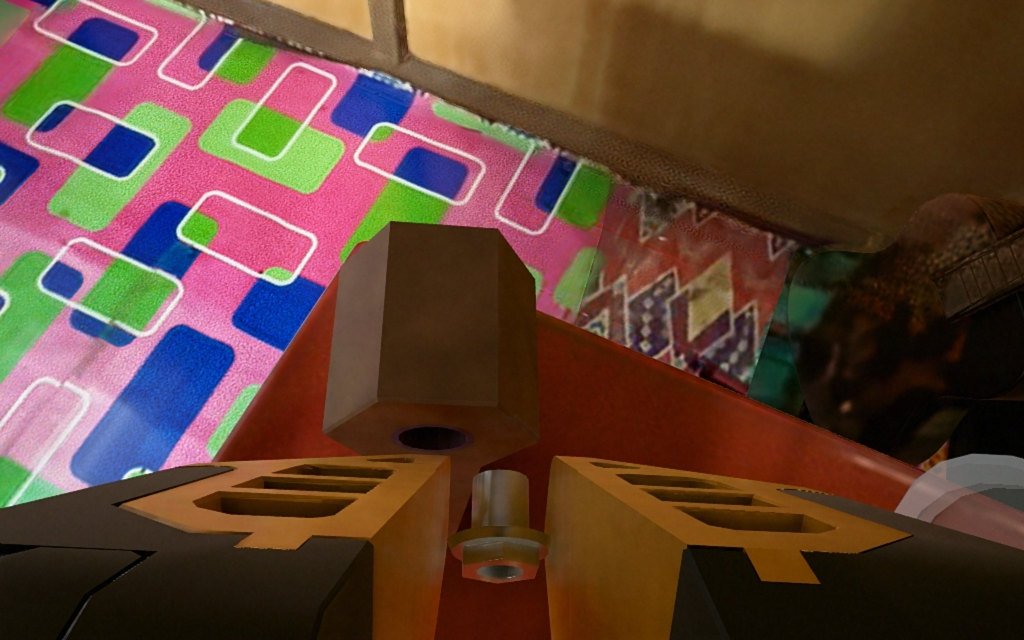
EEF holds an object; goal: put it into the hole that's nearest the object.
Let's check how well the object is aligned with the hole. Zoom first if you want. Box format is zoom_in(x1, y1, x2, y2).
zoom_in(280, 290, 630, 640)
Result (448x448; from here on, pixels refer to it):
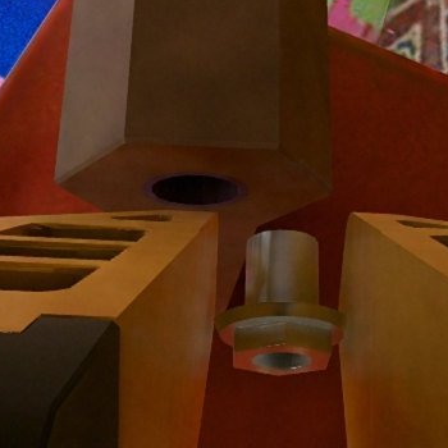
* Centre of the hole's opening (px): [195, 190]
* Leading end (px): [282, 243]
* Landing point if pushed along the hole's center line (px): [282, 191]
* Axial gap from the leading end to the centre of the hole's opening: 6.1 mm
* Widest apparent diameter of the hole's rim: 88 px
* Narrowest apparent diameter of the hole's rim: 30 px
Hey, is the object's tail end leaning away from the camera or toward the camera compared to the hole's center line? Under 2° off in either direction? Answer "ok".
Toward
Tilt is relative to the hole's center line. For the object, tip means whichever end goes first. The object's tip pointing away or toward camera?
away
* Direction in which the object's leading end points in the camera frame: [0.00, -0.84, 0.55]
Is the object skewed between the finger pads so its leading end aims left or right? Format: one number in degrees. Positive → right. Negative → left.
-2
